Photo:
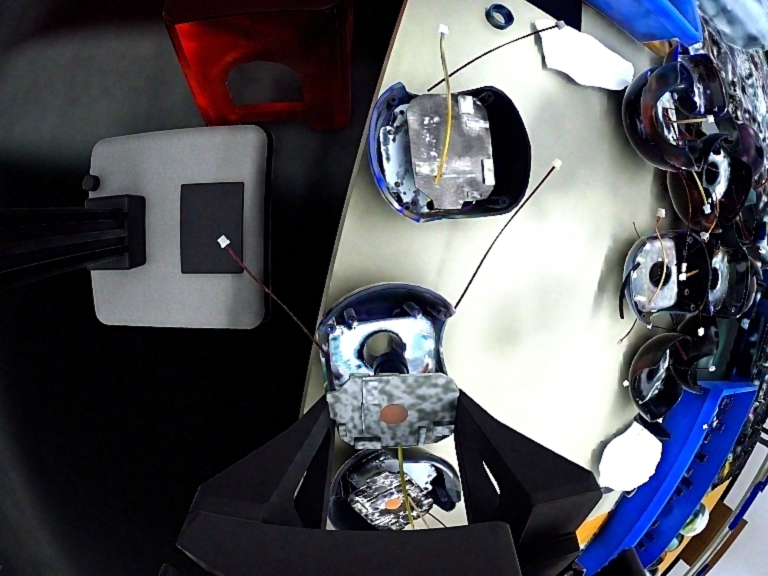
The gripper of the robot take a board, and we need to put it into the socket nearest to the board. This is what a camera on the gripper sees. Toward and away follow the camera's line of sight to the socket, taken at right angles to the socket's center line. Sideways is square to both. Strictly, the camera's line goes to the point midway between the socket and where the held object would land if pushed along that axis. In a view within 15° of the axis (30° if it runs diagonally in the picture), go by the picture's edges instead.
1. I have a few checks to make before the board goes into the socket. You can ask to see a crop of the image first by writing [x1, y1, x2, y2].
[290, 290, 460, 460]
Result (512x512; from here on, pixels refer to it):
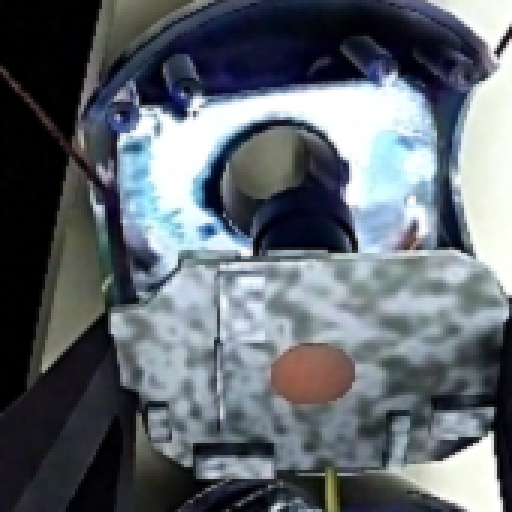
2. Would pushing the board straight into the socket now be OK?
No. Tilt the board's back end 14° right and 6° to the near side, pivoting on its leading end. Shift the board 5.6 mm to the far side. Then push it straight in.
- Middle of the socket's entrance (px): (283, 188)
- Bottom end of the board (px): (303, 226)
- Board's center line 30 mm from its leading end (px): (312, 357)
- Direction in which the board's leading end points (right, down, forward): [-0.02, -0.39, 0.92]
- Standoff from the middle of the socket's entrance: 28.3 mm
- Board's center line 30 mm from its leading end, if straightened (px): (354, 319)
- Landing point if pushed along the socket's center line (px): (269, 163)
